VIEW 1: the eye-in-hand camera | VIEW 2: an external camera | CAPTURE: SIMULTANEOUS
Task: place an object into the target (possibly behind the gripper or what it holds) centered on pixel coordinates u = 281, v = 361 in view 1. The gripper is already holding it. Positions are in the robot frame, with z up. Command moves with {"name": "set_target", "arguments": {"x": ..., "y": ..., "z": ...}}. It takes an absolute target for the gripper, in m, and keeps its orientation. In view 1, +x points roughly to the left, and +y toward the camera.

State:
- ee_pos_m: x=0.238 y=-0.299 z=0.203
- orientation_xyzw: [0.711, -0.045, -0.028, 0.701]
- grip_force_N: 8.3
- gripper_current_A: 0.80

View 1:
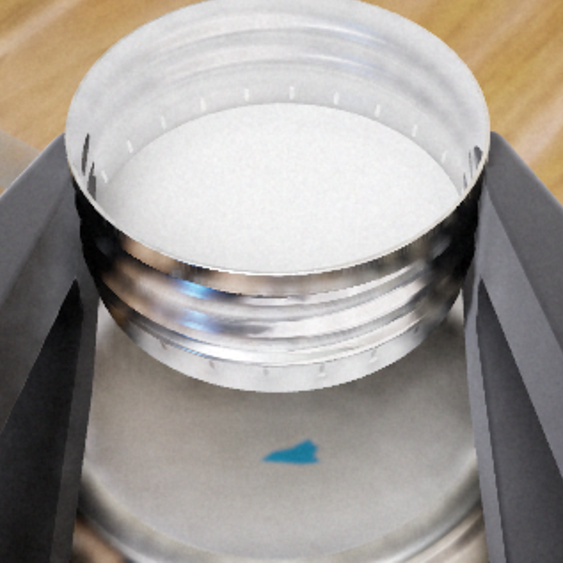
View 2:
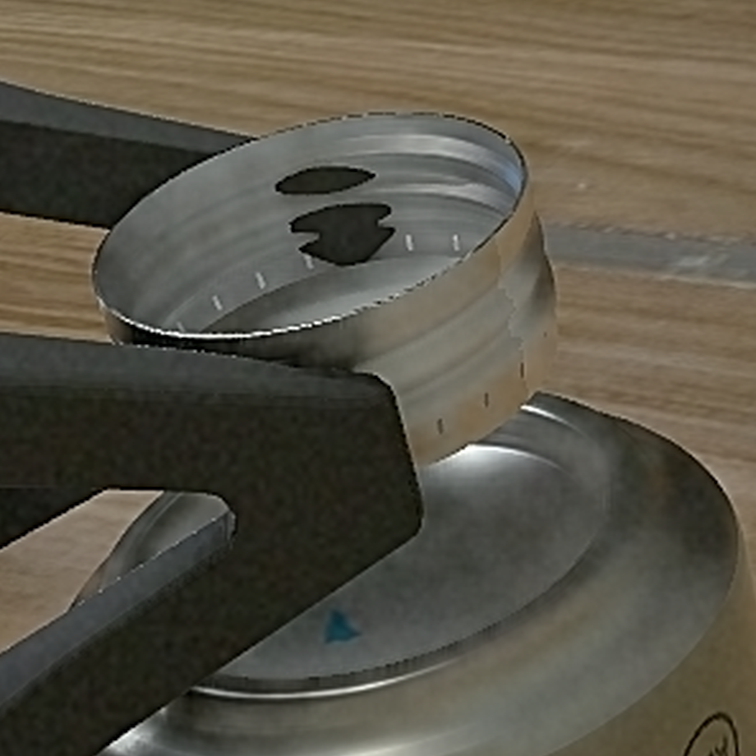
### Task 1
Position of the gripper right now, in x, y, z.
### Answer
x=0.238 y=-0.299 z=0.203
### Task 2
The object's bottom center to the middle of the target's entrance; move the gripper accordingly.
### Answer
{"name": "set_target", "arguments": {"x": 0.239, "y": -0.296, "z": 0.188}}
